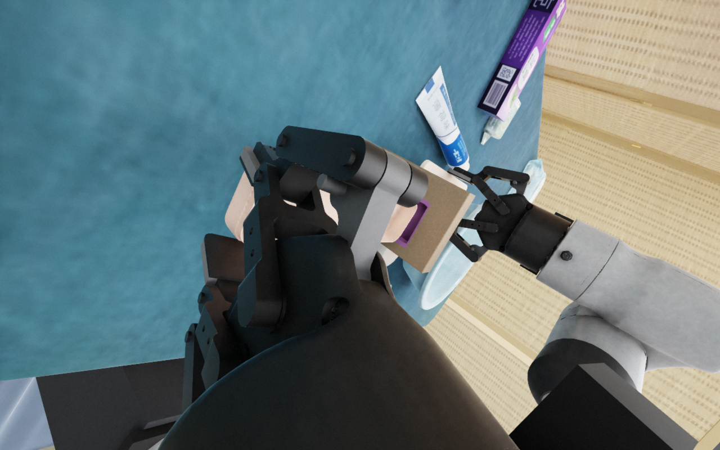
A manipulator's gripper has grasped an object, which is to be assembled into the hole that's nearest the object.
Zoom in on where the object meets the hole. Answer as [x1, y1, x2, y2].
[290, 100, 480, 290]
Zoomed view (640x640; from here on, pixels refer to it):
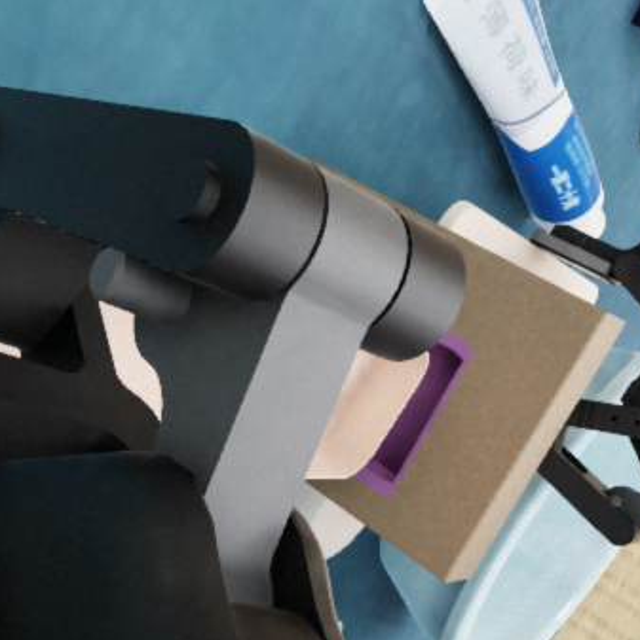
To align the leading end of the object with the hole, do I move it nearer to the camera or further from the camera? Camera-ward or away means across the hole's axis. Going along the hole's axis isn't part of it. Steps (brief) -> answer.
Leading end at (378, 401), hole at (404, 408)
Gap along the axis ≈ 32.1 mm
Pushed straight in, it lands at (418, 407)
Its miss has a component of 14.3 px nearer to the camera
Scale that way ≈ 2.67 px/mm
Offset = 14.3 / 2.67 = 5.4 mm
Answer: Further
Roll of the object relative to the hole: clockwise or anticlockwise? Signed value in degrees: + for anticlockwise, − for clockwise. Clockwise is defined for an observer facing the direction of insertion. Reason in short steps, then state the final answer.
Across its leading end, its midline runs from (348, 448) to (409, 351)
Matched to the hole, that would run from (350, 450) to (406, 349)
So it's rolled about 4° clockwise
Answer: -4
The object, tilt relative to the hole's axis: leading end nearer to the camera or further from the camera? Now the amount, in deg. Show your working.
Leading end at (378, 401)
50 mm back along its center line: (299, 392)
If it were straight, that would be at (300, 388)
The difference has a component of 0.2 px further from the camera
At about 3.07 px/mm, that's 0.2 / 3.07 = 0.1 mm
Its back end leans asin(0.1 / 50) = 0° that way
Answer: 0 deg
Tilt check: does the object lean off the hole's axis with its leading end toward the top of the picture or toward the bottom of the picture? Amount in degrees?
Up, 1 deg
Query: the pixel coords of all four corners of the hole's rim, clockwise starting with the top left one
(417, 329), (464, 357), (391, 485), (347, 455)
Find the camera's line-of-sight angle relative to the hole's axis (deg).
25 deg
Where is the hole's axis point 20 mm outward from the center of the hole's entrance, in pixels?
(379, 403)
